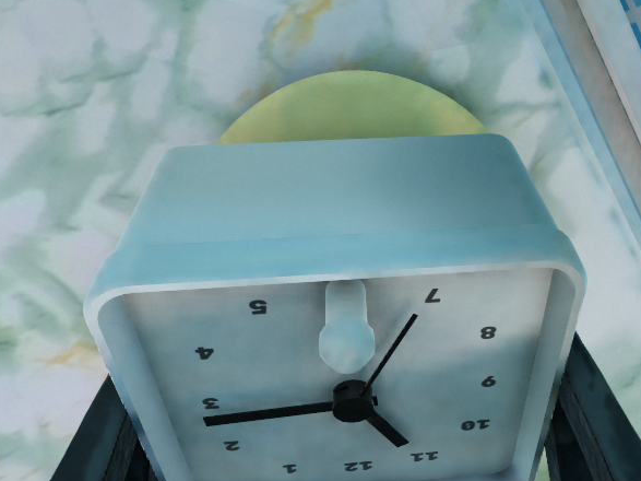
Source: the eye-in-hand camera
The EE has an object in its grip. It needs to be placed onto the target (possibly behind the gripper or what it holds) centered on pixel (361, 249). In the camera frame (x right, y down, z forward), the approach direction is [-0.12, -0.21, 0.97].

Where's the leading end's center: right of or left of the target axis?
Left

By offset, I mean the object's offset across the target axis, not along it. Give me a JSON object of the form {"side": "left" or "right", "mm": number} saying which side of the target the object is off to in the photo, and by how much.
{"side": "left", "mm": 4}

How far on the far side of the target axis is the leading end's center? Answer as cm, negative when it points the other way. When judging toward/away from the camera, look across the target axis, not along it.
-0.4

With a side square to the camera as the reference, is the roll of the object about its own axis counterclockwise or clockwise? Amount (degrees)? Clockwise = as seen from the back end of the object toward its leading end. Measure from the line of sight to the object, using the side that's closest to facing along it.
Counterclockwise, 1°

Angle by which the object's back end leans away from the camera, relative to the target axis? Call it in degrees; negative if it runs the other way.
25

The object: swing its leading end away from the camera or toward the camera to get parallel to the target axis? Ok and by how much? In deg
Away, 25°

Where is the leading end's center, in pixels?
(348, 269)

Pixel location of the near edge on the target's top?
(343, 75)

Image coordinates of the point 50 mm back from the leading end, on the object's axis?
(354, 457)

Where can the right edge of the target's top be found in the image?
(526, 230)

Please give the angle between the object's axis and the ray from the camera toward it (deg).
43°

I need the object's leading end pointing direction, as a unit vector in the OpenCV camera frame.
[-0.11, -0.61, 0.79]

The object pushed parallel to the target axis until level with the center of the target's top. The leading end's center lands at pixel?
(346, 238)
